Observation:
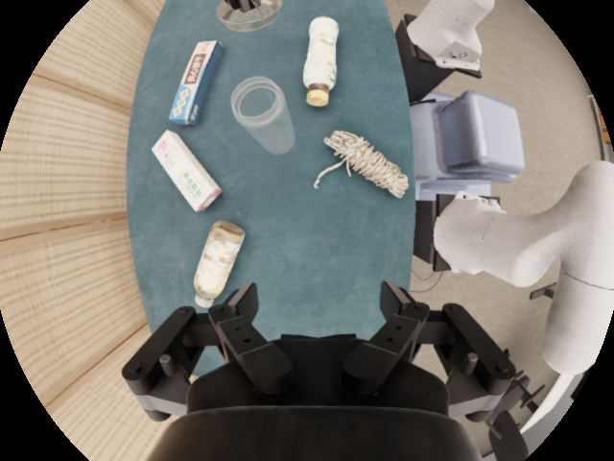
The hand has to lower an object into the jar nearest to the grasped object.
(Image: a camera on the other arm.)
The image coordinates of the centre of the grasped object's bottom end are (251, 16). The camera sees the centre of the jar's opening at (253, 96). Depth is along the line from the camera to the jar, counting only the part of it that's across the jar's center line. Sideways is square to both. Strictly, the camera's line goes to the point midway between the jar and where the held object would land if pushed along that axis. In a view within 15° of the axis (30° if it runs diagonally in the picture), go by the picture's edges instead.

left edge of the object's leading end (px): (226, 25)
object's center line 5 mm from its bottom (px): (250, 12)
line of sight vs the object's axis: 51 deg
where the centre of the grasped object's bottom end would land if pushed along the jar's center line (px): (271, 72)
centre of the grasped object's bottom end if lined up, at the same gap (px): (223, 47)

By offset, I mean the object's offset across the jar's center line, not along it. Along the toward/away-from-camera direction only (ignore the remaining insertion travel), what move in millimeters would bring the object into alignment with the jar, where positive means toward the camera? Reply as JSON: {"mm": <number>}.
{"mm": 23.0}

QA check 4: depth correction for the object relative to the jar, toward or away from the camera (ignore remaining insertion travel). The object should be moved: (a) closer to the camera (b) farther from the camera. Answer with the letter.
a
